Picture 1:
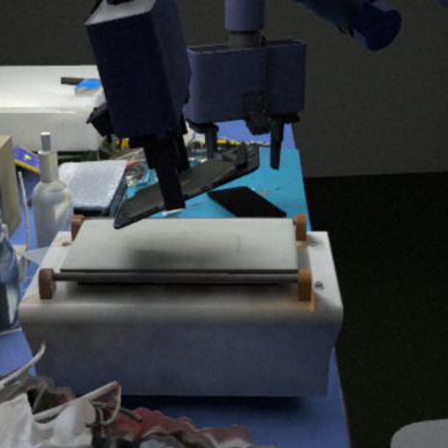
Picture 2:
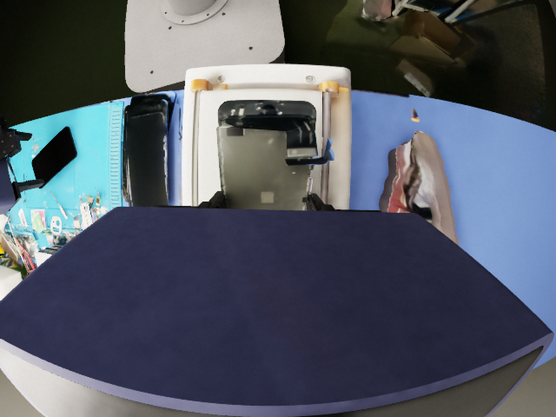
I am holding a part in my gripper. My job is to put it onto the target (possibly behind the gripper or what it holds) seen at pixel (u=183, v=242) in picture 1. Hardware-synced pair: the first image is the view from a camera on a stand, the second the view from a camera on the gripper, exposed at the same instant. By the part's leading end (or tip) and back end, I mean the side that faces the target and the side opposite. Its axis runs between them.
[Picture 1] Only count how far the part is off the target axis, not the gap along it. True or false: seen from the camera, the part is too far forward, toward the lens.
True
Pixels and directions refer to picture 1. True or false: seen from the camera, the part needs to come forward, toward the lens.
False
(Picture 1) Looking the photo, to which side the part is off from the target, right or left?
Right
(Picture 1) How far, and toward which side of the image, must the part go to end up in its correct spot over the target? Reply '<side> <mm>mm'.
left 4.6mm
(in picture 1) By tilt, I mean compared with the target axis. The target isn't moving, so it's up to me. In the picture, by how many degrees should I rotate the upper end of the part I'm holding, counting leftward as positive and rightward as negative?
-25°
